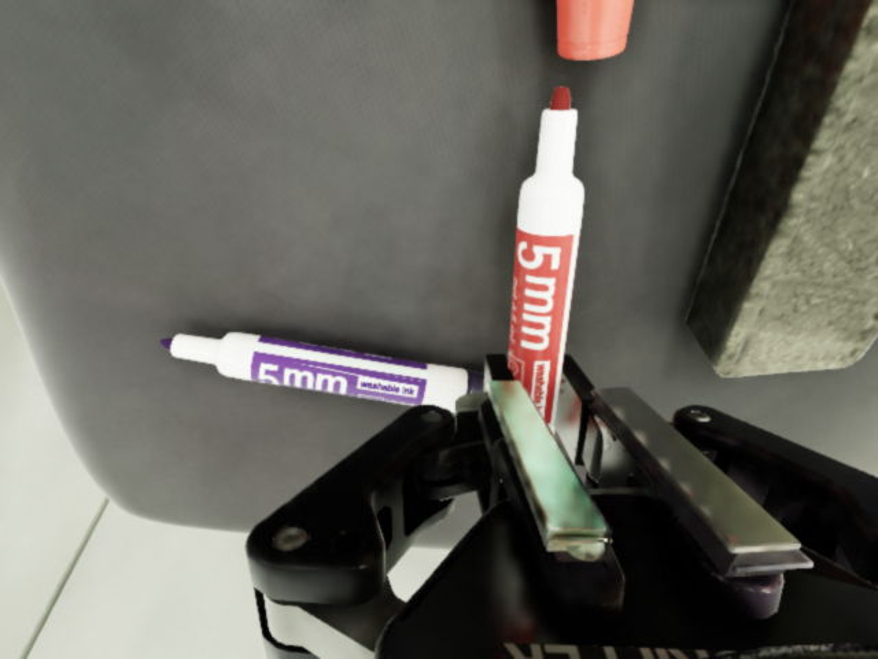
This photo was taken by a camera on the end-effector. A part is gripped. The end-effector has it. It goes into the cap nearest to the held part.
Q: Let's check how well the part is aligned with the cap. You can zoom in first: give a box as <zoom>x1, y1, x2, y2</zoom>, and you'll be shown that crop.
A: <zoom>460, 20, 660, 220</zoom>
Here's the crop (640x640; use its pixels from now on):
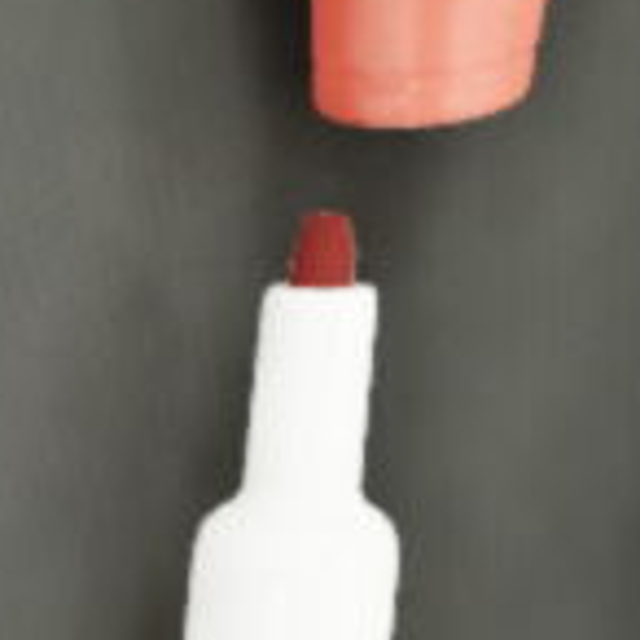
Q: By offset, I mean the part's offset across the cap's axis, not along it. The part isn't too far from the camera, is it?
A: No, it isn't.
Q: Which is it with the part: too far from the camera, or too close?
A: Too close to the camera, 4.4 mm.
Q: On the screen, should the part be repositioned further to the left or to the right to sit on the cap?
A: It should be repositioned further to the right.
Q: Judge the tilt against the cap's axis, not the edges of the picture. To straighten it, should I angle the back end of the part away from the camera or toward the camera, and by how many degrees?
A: Away from the camera, 14 degrees
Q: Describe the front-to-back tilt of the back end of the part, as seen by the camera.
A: Leaning toward the camera
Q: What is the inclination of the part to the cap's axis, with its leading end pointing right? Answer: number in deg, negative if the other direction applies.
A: 3
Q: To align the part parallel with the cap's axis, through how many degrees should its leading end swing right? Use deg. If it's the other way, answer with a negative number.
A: -3
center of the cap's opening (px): (419, 99)
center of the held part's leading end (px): (327, 213)
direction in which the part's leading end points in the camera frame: [-0.01, -0.88, -0.48]
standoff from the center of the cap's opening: 6.3 mm
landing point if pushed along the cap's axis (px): (331, 121)
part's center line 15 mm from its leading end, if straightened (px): (318, 407)
